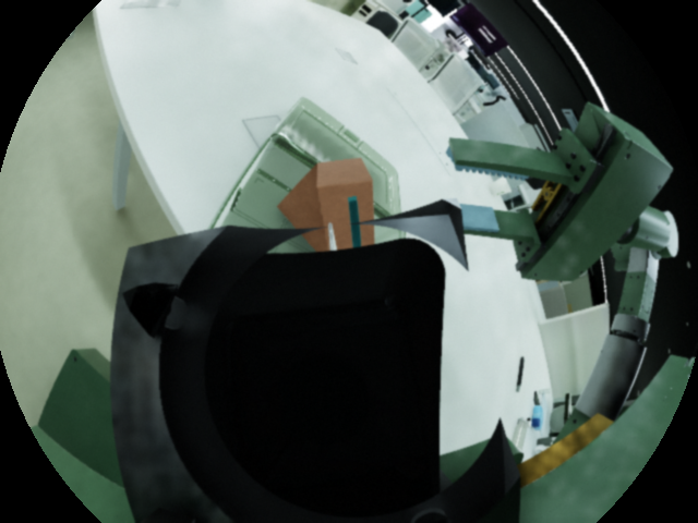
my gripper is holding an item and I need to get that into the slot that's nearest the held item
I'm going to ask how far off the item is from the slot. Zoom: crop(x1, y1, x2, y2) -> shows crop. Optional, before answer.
crop(230, 150, 400, 320)
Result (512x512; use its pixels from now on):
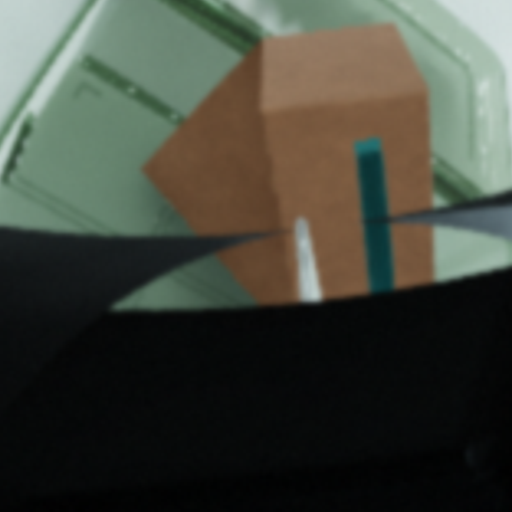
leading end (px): (314, 289)
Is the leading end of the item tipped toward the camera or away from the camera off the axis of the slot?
toward
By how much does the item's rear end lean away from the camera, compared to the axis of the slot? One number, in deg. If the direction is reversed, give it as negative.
24
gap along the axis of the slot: 14.3 mm
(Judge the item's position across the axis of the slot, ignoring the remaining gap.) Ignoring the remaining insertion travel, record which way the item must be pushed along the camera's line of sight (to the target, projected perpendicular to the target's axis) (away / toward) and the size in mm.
Away, 6.8 mm
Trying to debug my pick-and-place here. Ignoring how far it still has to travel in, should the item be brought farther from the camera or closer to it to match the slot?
Farther
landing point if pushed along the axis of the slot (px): (310, 247)
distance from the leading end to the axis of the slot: 15.5 mm
